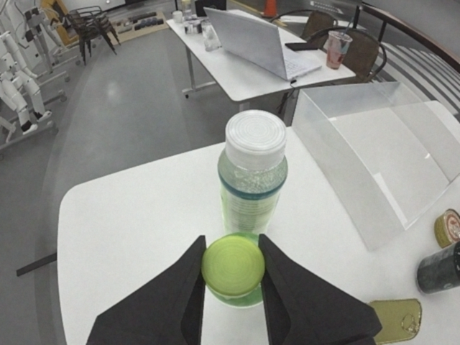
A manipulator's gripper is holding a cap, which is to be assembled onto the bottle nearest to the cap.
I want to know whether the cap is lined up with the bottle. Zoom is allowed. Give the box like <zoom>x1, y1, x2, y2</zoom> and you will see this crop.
<zoom>130, 180, 280, 330</zoom>
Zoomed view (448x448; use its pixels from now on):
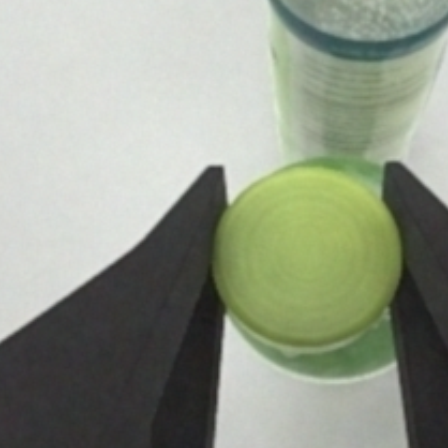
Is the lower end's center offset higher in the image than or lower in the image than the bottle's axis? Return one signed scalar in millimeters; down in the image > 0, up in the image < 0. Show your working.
Lower end at [307, 266], bottle at [338, 231]
Gap along the axis ≈ 14.7 mm
Pushed straight on, it lands at [307, 277]
Its miss has a component of 45.9 px down in the image
Scale that way ≈ 4.96 px/mm
Offset = 45.9 / 4.96 = 9.3 mm
So: +9.3
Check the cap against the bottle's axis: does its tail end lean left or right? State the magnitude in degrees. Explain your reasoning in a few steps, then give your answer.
Lower end at [307, 266]
10 mm back along its center line: [306, 254]
If it were straight, that would be at [306, 257]
The difference has a component of 0.1 px right
At about 6.49 px/mm, that's 0.1 / 6.49 = 0.0 mm
Its tail end leans asin(0.0 / 10) = 0° that way
So: 0°
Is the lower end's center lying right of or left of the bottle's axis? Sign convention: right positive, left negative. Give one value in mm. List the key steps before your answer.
Lower end at [307, 266], bottle at [338, 231]
Gap along the axis ≈ 14.7 mm
Pushed straight on, it lands at [307, 277]
Its miss has a component of 31.7 px left
Scale that way ≈ 5.19 px/mm
Offset = 31.7 / 5.19 = 6.1 mm
So: -6.1
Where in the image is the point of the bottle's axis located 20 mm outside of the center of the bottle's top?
[343, 207]
